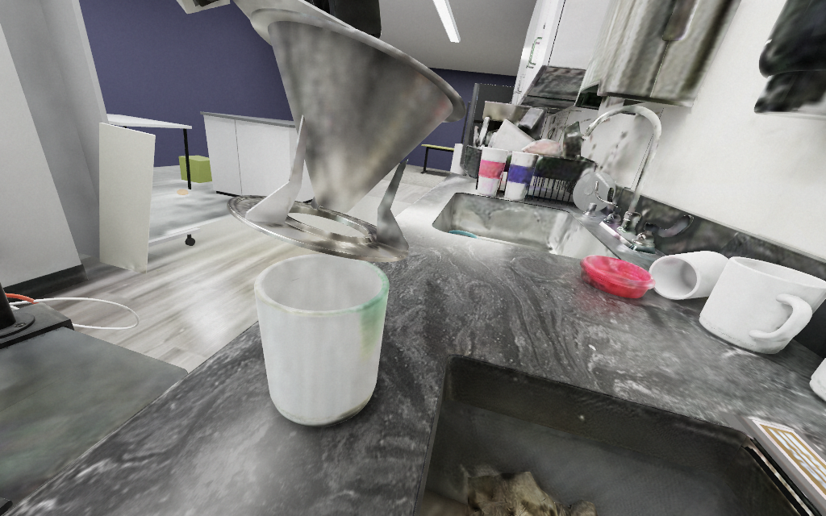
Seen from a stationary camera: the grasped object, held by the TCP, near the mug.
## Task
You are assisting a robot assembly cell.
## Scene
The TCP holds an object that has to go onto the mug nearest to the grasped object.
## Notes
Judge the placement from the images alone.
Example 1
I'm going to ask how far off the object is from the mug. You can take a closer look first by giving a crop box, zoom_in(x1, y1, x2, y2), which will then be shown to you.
zoom_in(150, 20, 510, 380)
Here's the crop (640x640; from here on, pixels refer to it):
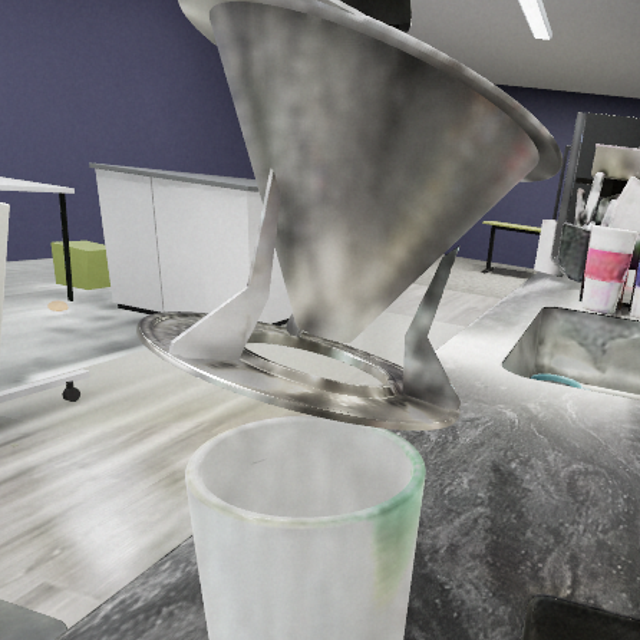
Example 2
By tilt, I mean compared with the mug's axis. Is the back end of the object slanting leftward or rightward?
It slants rightward.
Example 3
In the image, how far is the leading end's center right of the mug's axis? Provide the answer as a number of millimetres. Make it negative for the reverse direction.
0.0
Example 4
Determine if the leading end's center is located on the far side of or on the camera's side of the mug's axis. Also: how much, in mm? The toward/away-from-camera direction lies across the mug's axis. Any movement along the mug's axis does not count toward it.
Camera's side, 1.4 mm
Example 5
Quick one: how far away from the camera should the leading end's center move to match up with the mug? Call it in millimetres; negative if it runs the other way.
+1.4
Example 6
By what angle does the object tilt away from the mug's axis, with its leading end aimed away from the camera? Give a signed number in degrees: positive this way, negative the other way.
-5.1
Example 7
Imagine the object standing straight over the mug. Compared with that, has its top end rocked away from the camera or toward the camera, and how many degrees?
Away from the camera, 5.1 degrees.
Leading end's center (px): (314, 368)
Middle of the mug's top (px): (313, 458)
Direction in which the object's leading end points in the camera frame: [-0.33, 0.92, 0.24]
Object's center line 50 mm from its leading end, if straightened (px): (317, 204)
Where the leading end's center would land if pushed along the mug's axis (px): (313, 460)
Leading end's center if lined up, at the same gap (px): (314, 366)
